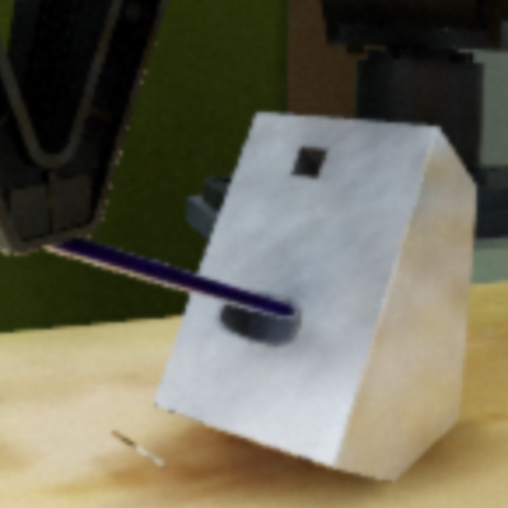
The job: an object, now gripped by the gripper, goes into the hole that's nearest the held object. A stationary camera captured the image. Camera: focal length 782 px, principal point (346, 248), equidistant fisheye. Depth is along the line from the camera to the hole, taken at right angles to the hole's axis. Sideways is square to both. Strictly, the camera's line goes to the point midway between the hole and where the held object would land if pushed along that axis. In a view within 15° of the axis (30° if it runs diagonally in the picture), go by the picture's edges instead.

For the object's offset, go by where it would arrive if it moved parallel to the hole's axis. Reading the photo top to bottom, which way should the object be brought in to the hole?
Toward the bottom

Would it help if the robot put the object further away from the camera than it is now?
Yes

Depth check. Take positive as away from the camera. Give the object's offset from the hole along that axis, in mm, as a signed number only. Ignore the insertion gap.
-4.0

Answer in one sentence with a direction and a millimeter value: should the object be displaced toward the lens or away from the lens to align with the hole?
It should be displaced 4.0 mm away from the lens.

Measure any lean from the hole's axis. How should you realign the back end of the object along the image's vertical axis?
Tilt it up

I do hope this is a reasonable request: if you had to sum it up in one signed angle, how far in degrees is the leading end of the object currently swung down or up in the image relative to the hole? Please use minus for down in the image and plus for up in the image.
+9°

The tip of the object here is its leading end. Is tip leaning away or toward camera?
toward

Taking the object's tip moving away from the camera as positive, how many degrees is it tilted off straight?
-7°
